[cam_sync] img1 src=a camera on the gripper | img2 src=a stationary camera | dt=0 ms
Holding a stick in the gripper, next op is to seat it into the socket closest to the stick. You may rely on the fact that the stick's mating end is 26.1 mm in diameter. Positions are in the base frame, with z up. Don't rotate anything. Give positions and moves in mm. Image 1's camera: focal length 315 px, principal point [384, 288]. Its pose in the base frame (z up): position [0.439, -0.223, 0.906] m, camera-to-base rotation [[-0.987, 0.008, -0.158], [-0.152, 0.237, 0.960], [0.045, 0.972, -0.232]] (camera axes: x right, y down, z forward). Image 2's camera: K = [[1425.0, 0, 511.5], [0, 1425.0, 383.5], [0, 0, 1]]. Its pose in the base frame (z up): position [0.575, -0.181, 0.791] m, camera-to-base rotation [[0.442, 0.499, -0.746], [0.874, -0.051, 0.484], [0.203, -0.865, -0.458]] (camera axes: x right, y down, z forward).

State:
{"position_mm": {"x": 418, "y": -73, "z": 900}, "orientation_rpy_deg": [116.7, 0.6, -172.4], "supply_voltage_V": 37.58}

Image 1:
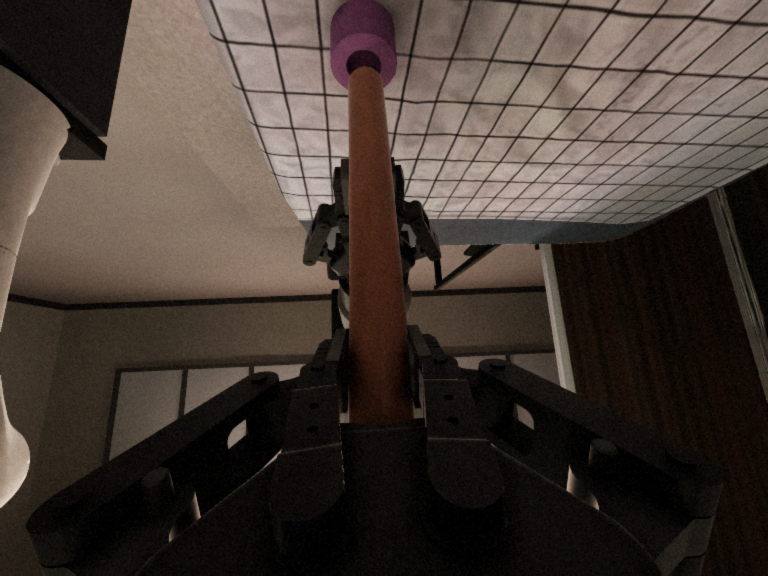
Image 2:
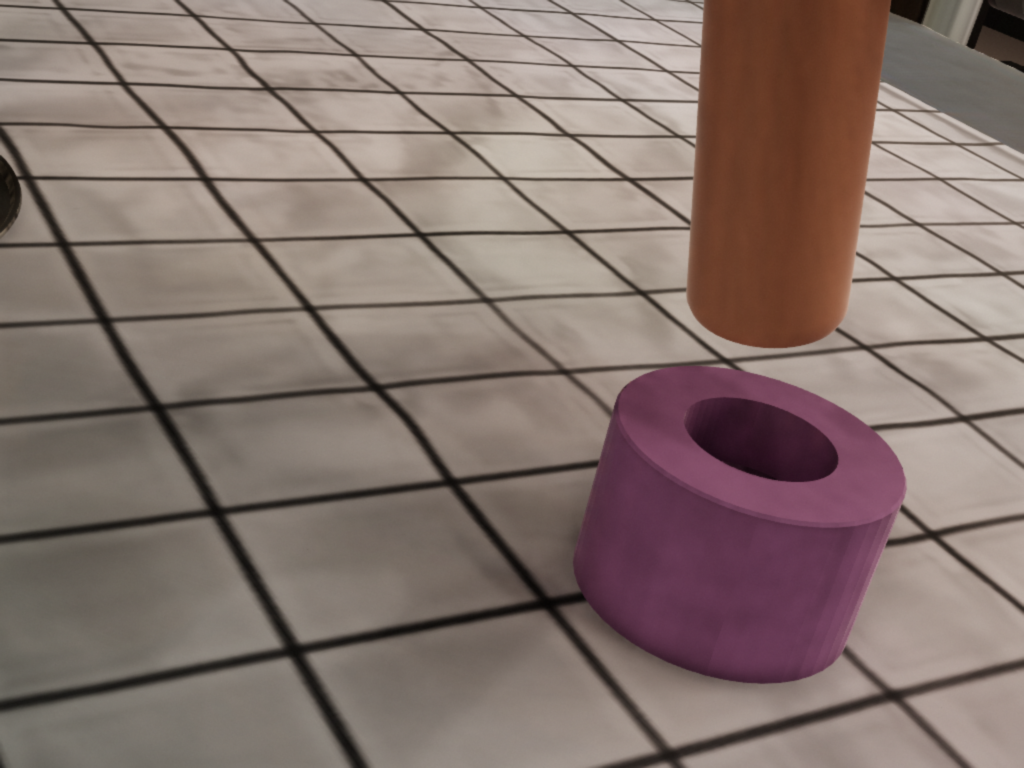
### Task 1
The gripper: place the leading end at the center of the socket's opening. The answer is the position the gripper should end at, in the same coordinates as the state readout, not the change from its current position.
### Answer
{"x": 418, "y": -64, "z": 874}
